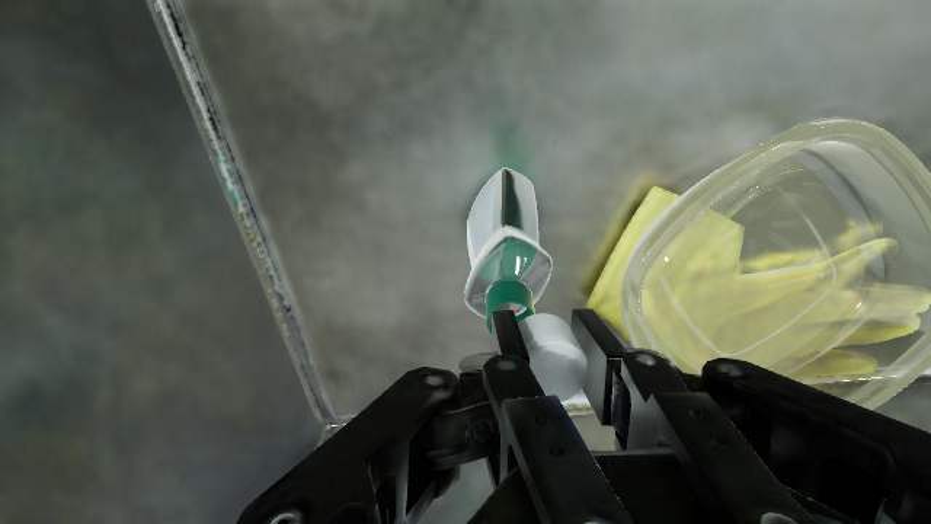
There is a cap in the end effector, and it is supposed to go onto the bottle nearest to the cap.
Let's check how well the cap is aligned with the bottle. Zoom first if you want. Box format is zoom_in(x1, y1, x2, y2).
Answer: zoom_in(420, 200, 630, 410)
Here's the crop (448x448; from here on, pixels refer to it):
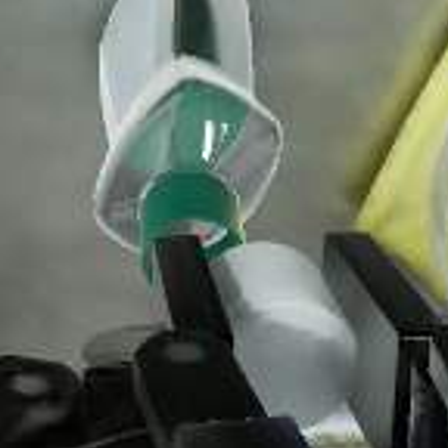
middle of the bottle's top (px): [194, 260]
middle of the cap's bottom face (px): [255, 306]
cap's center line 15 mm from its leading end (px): [277, 357]
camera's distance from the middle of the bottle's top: 20.3 cm
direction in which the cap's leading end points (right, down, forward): [-0.07, -0.35, 0.94]
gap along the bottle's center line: 30.1 mm
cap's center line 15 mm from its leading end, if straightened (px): [267, 370]
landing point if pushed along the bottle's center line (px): [237, 203]
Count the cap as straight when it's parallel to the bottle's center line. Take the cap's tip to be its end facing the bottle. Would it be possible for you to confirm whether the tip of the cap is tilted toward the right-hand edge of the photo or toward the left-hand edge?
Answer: It is tilted toward the left-hand edge.
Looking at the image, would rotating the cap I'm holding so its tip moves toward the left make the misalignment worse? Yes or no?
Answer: Yes
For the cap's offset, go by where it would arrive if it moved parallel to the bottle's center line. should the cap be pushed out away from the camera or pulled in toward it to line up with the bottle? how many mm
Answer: pushed out away from the camera, 11.8 mm
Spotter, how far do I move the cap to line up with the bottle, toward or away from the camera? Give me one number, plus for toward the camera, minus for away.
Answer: -11.8 mm
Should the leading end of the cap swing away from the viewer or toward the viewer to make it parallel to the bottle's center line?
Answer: toward
